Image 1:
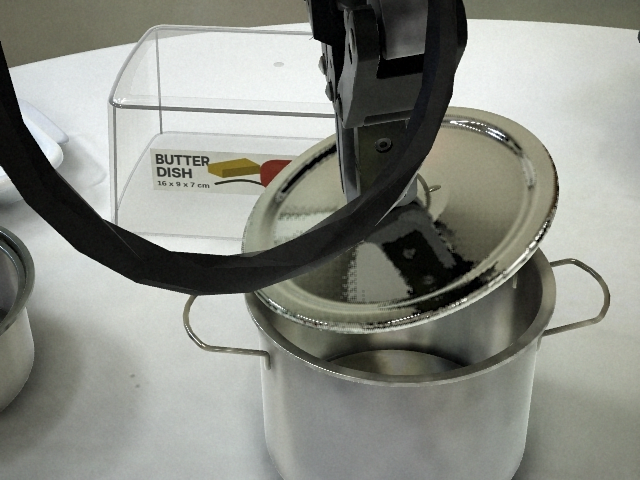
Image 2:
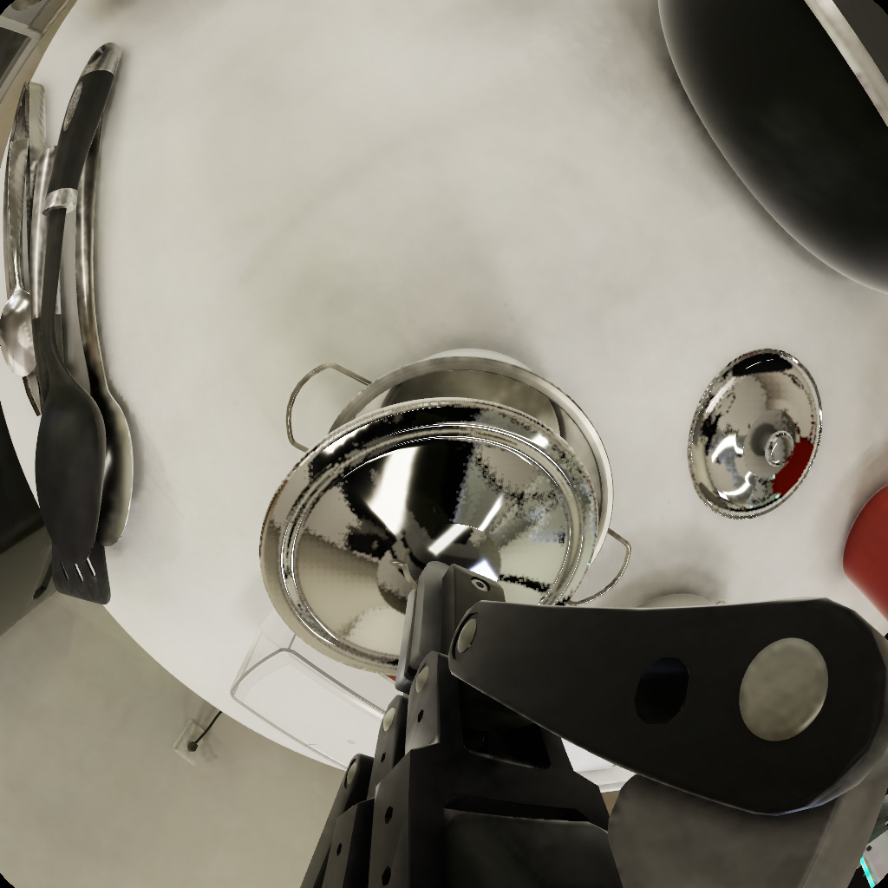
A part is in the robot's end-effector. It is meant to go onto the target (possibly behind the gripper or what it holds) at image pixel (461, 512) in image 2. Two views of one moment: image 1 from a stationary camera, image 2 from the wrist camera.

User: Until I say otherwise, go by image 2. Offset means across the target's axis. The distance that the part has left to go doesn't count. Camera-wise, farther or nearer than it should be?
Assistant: Farther
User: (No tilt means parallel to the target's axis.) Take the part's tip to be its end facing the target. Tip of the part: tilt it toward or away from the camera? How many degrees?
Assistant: Away, 3°
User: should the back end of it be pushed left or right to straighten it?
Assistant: left
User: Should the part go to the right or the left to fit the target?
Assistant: It should go to the right.
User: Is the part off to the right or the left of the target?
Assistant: It's off to the left.
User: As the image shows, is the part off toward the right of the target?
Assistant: No
